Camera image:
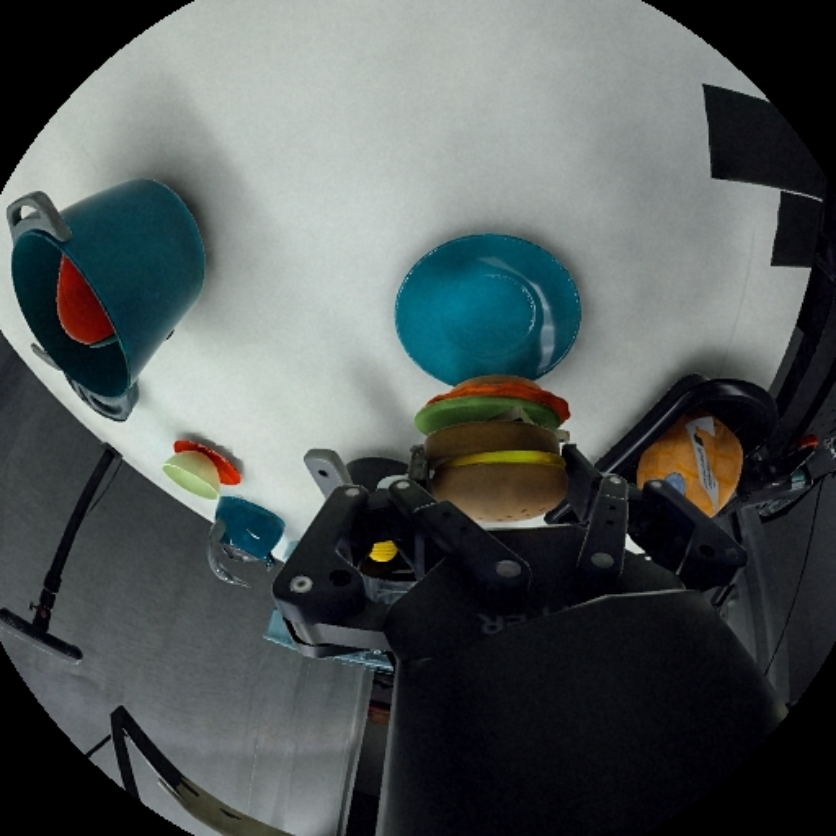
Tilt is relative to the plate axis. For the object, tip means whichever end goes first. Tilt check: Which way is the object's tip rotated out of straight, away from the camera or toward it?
The tip is rotated 20.2° toward the camera.
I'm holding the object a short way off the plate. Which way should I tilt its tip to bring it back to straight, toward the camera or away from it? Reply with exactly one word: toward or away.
away
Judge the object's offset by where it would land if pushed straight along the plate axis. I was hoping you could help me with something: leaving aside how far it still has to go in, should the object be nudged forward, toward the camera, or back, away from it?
forward
